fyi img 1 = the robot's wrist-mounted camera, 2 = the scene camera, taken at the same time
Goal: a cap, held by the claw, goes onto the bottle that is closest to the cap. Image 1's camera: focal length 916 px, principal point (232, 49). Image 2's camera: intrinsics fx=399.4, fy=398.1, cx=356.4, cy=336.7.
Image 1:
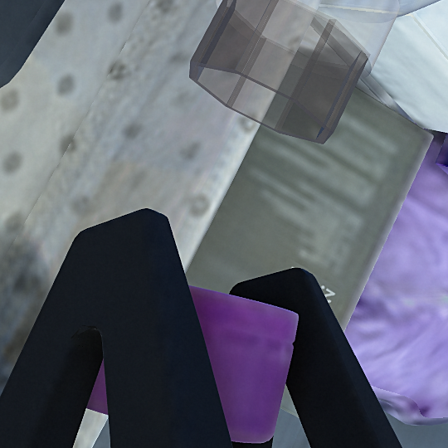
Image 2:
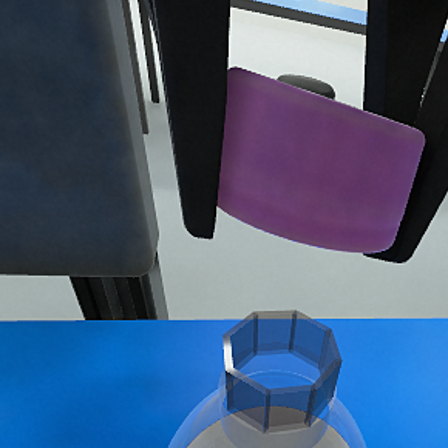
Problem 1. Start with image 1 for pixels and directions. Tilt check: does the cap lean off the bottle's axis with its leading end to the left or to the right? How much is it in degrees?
Left, 15°
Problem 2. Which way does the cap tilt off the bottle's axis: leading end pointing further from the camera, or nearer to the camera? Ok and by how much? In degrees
Further, 1°
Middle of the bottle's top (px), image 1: (258, 103)
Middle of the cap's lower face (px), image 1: (192, 291)
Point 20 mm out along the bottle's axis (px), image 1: (197, 225)
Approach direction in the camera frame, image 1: [0.44, -0.85, 0.28]
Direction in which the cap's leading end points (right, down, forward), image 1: [0.20, -0.93, 0.31]
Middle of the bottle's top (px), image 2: (283, 347)
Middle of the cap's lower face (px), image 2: (305, 215)
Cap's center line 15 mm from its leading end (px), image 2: (328, 114)
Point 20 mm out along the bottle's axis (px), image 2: (290, 268)
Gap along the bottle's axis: 28.5 mm
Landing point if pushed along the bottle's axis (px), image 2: (291, 337)
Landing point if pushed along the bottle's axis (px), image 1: (280, 113)
